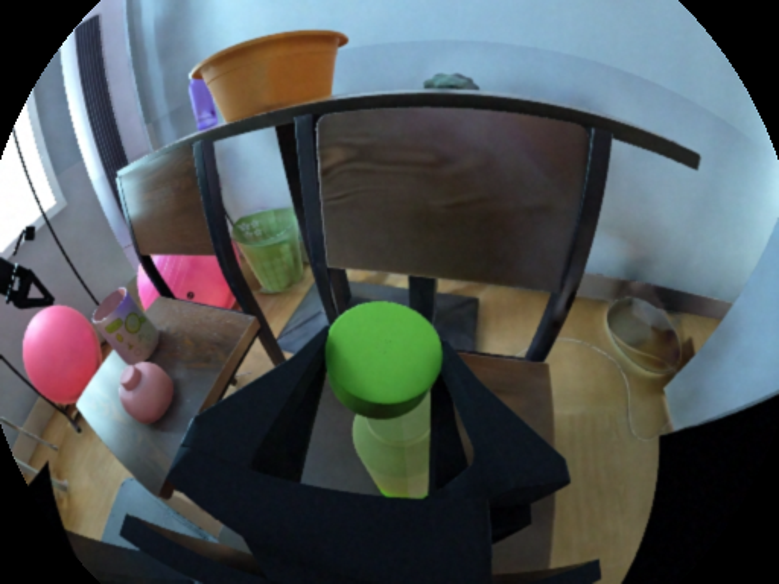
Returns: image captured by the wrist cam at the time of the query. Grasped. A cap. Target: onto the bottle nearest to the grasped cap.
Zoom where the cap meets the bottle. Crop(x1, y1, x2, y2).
crop(300, 290, 470, 460)
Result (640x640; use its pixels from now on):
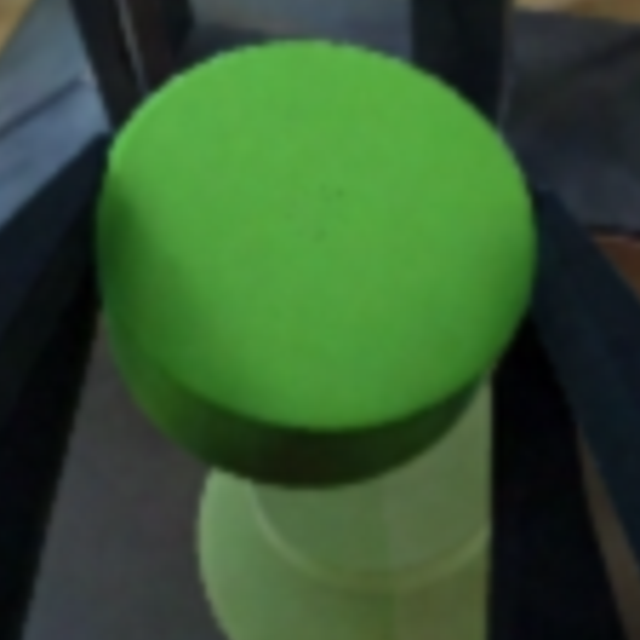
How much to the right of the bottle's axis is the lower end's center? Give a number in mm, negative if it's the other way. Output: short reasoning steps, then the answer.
Lower end at (301, 302), bottle at (377, 446)
Gap along the axis ≈ 40.2 mm
Pushed straight on, it lands at (327, 440)
Its miss has a component of 48.9 px to the left
Scale that way ≈ 6.55 px/mm
Offset = 48.9 / 6.55 = 7.5 mm
Final answer: -7.5
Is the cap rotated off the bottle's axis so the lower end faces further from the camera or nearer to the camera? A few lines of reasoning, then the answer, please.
Lower end at (301, 302)
20 mm back along its center line: (318, 222)
If it were straight, that would be at (284, 202)
The difference has a component of 20.8 px nearer to the camera
At about 7.35 px/mm, that's 20.8 / 7.35 = 2.8 mm
Its top leans asin(2.8 / 20) = 8° that way, so its lower end points further from the camera
Final answer: Further
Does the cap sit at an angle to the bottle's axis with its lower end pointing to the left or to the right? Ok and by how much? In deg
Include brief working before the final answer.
Lower end at (301, 302)
20 mm back along its center line: (318, 222)
If it were straight, that would be at (284, 202)
The difference has a component of 31.3 px to the right
At about 9.26 px/mm, that's 31.3 / 9.26 = 3.4 mm
Its top leans asin(3.4 / 20) = 10° that way, so its lower end points to the left
Final answer: 10 degrees left
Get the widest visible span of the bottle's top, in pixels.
271
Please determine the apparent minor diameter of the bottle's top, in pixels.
240
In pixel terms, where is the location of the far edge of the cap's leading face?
(286, 139)
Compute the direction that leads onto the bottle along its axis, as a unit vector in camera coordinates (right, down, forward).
[0.07, 0.75, 0.66]
